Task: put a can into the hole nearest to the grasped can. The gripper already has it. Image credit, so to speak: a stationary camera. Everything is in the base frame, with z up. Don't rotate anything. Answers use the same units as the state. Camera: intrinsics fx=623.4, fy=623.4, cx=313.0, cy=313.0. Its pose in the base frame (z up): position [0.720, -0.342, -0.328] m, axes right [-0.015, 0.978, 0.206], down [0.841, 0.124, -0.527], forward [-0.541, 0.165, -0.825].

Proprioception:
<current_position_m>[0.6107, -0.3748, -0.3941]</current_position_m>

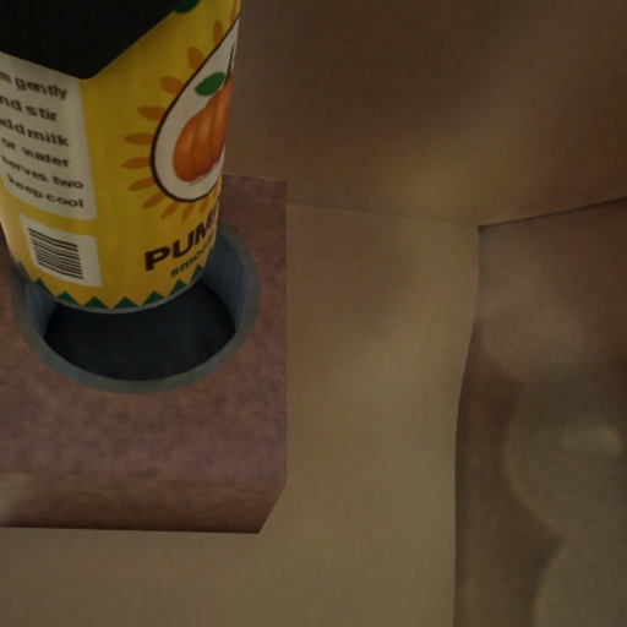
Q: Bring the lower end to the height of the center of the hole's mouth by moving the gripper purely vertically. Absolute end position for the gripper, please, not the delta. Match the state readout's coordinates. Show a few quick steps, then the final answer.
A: Now at [0.6107, -0.3748, -0.3941]
Move by [0.0000, 0.0000, -0.0009]
x: 0.6107 + 0.0000 = 0.6107
y: -0.3748 + 0.0000 = -0.3748
z: -0.3941 - 0.0009 = -0.3950
=> [0.6107, -0.3748, -0.3950]
